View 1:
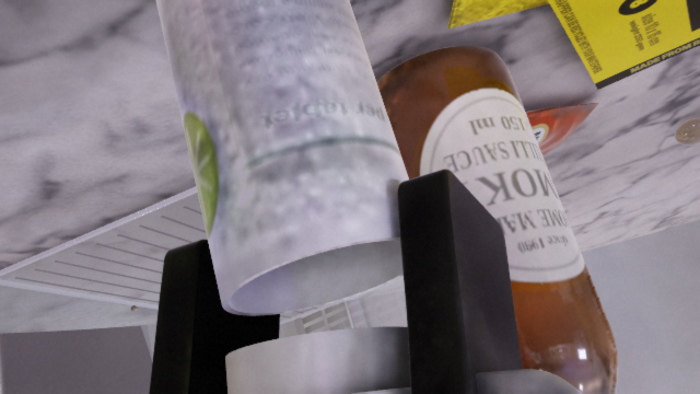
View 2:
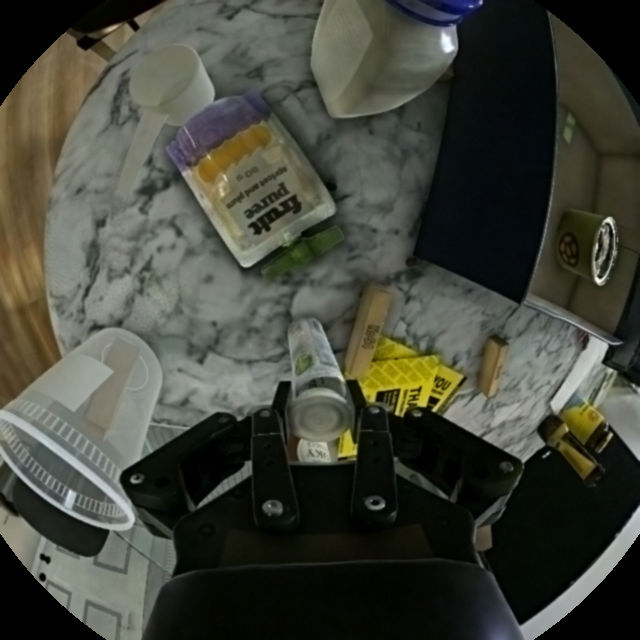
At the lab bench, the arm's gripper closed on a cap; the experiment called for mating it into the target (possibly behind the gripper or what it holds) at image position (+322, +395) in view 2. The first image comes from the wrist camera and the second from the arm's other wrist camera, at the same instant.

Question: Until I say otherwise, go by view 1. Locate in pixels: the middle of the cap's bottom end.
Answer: [326, 346]

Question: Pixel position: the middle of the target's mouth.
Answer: [328, 279]

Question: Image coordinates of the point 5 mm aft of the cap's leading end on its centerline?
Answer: [330, 384]

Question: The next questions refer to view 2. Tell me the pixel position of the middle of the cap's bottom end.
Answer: [318, 407]

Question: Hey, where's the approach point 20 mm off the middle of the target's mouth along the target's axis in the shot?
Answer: [329, 420]

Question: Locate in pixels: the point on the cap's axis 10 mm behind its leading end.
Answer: [319, 419]

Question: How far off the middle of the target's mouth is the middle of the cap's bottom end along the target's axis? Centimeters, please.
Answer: 0.8 cm

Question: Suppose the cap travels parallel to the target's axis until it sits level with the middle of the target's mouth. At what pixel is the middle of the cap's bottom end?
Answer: [316, 397]

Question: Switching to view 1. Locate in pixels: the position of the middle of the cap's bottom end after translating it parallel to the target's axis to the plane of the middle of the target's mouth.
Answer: [311, 288]

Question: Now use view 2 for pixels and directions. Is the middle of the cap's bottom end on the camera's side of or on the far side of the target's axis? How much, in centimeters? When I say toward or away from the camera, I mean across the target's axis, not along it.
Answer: 0.0 cm

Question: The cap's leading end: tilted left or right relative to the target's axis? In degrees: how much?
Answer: Right, 7.3°

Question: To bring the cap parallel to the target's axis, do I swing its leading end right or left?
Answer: Left

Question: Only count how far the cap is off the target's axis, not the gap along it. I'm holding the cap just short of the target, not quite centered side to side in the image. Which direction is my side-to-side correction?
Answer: Rightward.

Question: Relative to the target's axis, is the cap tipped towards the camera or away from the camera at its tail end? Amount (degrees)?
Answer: Towards, 4.0°

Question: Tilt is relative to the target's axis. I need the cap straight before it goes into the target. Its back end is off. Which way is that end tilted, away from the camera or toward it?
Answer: Toward the camera.

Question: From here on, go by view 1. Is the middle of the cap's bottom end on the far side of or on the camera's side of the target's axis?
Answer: Far side

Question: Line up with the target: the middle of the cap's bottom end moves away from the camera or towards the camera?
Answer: Towards
